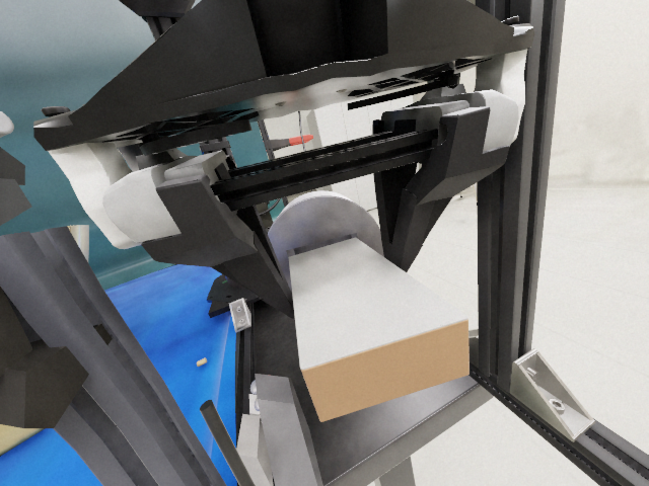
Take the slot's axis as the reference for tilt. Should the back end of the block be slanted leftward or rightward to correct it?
It should be slanted leftward.
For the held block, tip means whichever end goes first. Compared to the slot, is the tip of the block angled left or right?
Left.
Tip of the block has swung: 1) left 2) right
1
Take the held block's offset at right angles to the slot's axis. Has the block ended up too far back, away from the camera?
Yes
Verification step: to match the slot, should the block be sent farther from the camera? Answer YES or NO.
NO
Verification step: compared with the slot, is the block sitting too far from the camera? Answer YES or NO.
YES
